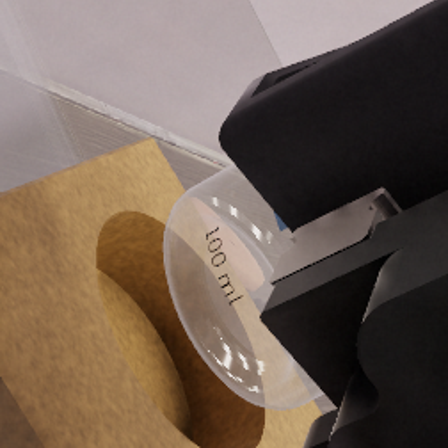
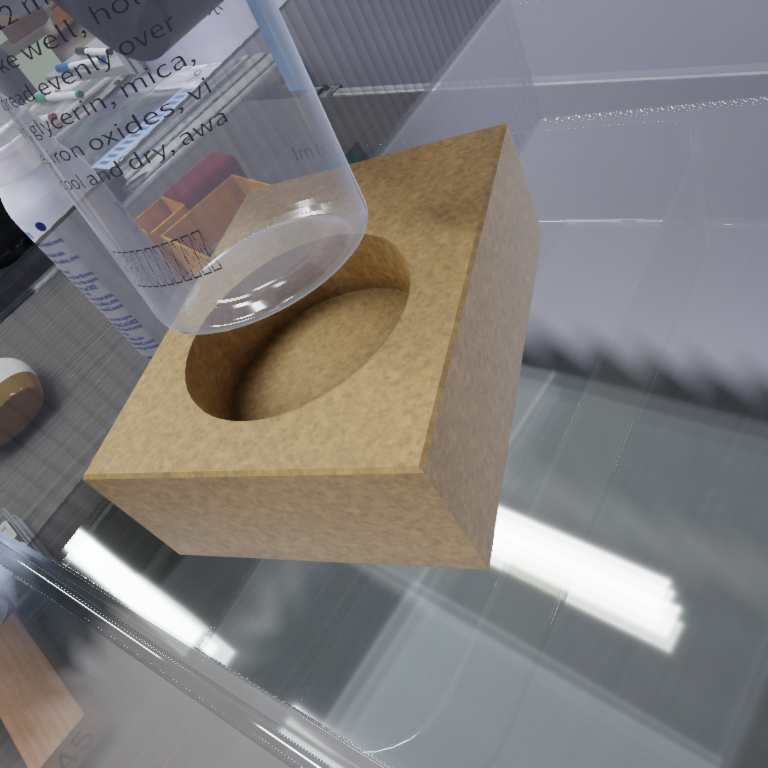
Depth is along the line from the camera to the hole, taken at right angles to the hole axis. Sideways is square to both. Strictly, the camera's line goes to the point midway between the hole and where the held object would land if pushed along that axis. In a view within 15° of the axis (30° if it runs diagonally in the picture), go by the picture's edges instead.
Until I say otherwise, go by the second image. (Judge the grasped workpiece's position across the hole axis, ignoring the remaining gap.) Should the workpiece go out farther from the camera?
No

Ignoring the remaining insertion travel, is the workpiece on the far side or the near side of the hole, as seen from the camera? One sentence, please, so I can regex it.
It is on the far side.

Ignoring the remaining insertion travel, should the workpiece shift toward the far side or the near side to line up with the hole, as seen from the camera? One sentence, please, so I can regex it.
It should shift toward the near side.

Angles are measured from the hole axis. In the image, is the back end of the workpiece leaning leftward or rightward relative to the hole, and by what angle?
Rightward, 4°

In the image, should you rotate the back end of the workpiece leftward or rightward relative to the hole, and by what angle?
Leftward, 4°

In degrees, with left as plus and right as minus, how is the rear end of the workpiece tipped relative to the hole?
-4°

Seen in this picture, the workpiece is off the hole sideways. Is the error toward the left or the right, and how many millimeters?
Toward the right, 1.3 mm

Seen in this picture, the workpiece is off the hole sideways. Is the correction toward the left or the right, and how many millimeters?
Toward the left, 1.3 mm

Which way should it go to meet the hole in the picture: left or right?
Left

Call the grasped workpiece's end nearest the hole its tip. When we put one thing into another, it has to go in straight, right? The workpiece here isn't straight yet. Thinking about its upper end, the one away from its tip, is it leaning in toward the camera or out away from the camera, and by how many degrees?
Out away from the camera, 6 degrees.
